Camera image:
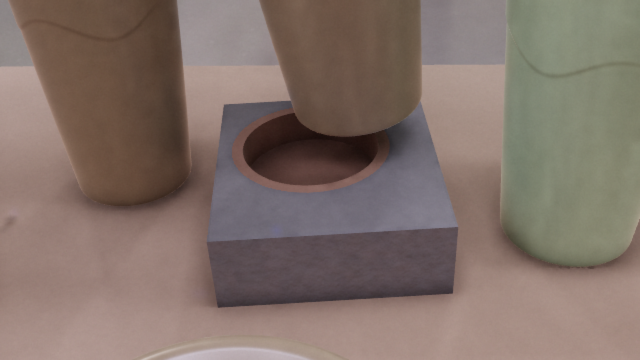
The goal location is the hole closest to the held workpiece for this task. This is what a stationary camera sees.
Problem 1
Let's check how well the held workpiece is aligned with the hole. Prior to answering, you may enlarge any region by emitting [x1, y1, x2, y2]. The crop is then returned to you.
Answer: [220, 0, 570, 350]
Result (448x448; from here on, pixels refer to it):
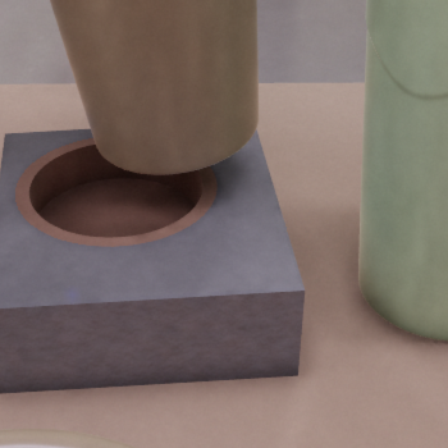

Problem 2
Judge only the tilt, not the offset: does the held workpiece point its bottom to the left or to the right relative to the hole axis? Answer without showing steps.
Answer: right

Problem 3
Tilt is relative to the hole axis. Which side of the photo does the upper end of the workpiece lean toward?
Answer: The left.

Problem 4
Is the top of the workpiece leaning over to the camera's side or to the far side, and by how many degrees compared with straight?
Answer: To the camera's side, 2 degrees.

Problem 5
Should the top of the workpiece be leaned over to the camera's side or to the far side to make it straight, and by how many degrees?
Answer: To the far side, 2 degrees.

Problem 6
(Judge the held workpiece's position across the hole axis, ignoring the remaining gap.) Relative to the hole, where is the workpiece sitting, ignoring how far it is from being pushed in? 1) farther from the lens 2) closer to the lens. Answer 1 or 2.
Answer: 1

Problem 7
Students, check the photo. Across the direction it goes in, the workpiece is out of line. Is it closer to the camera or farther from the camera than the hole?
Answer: Farther

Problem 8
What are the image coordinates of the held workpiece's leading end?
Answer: (176, 129)

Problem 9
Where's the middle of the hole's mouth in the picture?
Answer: (115, 186)

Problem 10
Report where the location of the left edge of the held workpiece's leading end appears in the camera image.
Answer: (96, 141)

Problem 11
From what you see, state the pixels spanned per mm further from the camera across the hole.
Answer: 1.3

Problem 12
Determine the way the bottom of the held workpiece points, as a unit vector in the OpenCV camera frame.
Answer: [0.17, 0.78, 0.61]

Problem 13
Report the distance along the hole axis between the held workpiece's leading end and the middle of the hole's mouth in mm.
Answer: 20 mm

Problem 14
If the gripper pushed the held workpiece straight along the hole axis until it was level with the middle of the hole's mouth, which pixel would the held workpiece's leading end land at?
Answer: (177, 170)

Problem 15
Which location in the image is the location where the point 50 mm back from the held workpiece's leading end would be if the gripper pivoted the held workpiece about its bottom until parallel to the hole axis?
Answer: (174, 12)
